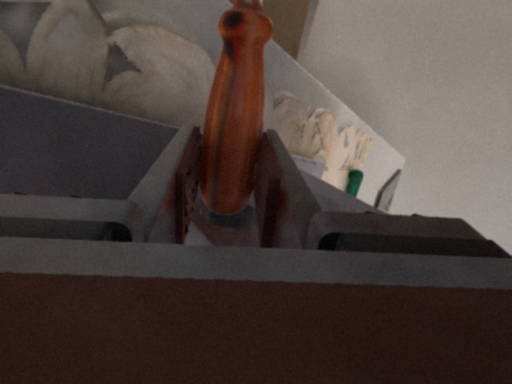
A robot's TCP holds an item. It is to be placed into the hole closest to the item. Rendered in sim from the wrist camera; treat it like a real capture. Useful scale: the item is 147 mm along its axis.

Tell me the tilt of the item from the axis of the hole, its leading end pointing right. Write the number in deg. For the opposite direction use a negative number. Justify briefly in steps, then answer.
Leading end at (223, 210)
50 mm back along its center line: (241, 66)
If it were straight, that would be at (242, 67)
The difference has a component of 1.6 px left
At about 3.22 px/mm, that's 1.6 / 3.22 = 0.5 mm
Its back end leans asin(0.5 / 50) = 1° that way, so its leading end points right
=> +1

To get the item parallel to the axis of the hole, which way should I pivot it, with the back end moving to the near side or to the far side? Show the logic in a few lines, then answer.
If it were straight, the item would be seen about 65° from end-on
It's seen about 63° from end-on
Its back end leans 65 - 63 = 2° to the near side, so its leading end points to the far side
=> far side

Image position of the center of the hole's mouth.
(231, 213)

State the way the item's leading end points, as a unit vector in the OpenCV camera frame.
[-0.15, 0.91, 0.39]

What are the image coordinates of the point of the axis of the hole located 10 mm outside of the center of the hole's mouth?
(235, 189)

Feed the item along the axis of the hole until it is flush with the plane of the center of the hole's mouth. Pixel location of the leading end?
(223, 214)
